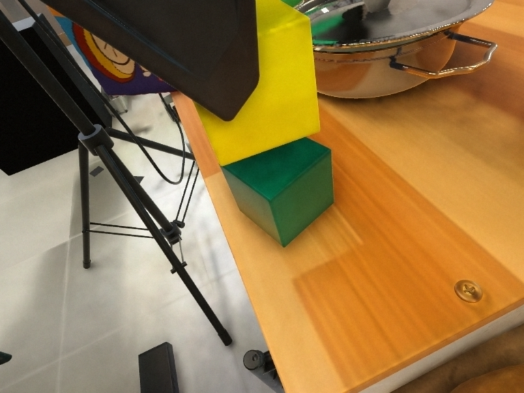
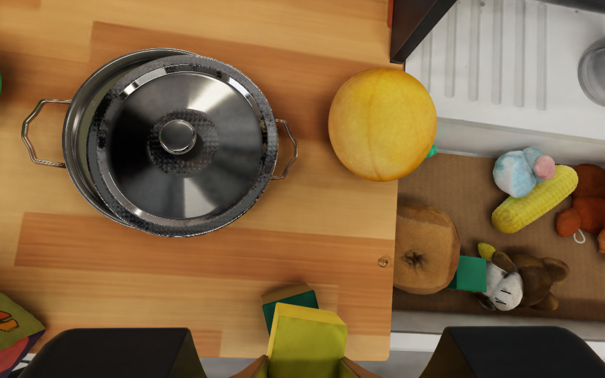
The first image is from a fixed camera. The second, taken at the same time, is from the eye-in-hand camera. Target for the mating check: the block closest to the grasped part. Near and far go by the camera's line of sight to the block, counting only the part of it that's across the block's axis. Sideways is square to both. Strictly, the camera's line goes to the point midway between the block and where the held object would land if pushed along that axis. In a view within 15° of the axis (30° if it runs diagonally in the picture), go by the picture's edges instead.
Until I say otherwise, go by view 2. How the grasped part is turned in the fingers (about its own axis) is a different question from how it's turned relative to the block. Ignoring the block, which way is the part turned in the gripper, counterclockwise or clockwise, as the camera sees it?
It's turned clockwise in the gripper.
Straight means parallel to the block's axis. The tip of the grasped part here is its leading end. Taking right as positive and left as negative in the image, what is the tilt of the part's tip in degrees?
2°
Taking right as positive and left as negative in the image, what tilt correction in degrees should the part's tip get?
-2°
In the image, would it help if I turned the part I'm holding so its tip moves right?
No
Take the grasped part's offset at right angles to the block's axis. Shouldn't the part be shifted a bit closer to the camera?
Yes
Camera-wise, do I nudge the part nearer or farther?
nearer
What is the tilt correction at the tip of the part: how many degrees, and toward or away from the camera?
2° toward the camera
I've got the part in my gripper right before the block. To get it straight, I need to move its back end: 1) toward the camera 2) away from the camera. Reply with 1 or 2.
2
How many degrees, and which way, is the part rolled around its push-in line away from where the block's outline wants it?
24° clockwise.
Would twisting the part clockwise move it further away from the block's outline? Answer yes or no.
Yes
